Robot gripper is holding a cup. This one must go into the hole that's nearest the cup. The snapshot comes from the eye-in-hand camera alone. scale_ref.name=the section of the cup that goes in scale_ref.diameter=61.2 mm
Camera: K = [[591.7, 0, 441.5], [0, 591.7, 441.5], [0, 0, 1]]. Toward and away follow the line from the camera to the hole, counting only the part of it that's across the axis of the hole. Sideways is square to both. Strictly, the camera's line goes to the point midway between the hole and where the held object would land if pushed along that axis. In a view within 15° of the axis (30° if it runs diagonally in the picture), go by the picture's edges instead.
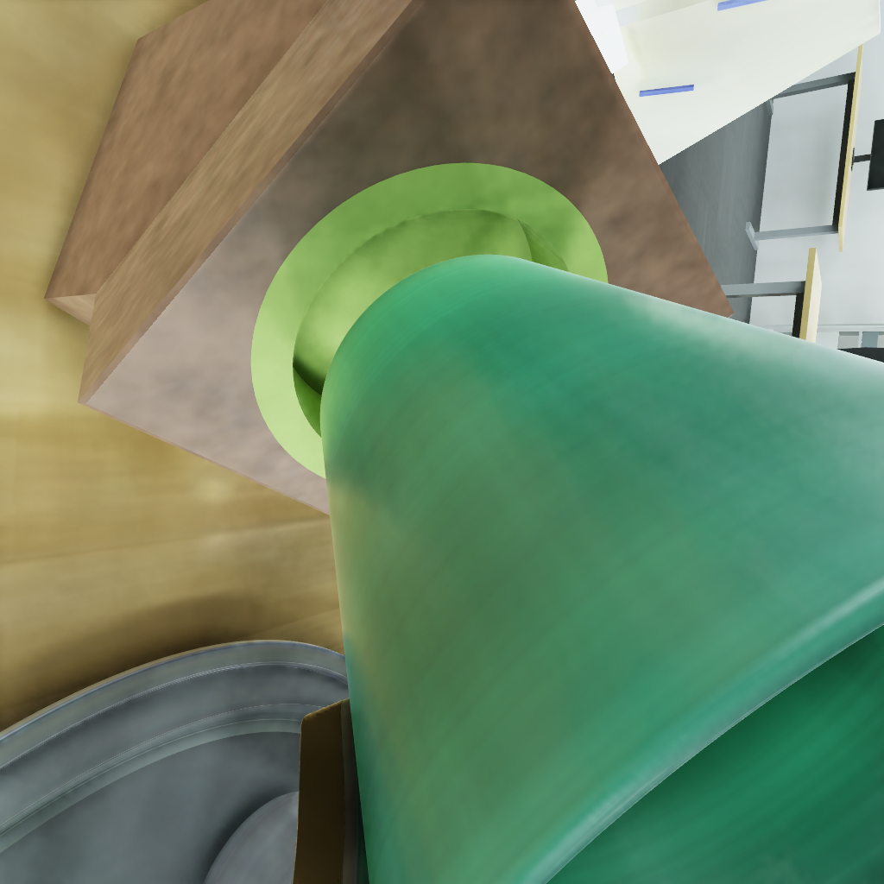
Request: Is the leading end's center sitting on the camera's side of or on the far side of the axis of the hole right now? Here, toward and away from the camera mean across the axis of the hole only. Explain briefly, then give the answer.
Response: Leading end at [465, 400], hole at [443, 358]
Gap along the axis ≈ 21.2 mm
Pushed straight in, it lands at [430, 343]
Its miss has a component of 20.3 px towards the camera
Scale that way ≈ 3.62 px/mm
Offset = 20.3 / 3.62 = 5.6 mm
Answer: camera's side
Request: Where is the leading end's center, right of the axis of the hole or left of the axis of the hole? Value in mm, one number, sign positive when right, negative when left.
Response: -0.8
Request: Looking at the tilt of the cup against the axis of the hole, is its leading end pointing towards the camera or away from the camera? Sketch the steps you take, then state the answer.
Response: If it were straight, the cup would be seen about 43° from end-on
It's seen about 35° from end-on
Its tail end leans 43 - 35 = 8° towards the camera, so its leading end points away from the camera
Answer: away
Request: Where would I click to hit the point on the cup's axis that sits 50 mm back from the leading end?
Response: [612, 580]
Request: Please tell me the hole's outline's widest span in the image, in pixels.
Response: 302 px
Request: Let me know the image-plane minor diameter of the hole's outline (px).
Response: 239 px
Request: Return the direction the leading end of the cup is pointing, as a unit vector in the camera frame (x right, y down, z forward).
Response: [-0.34, -0.50, 0.80]
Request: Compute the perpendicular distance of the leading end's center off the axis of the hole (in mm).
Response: 5.7 mm
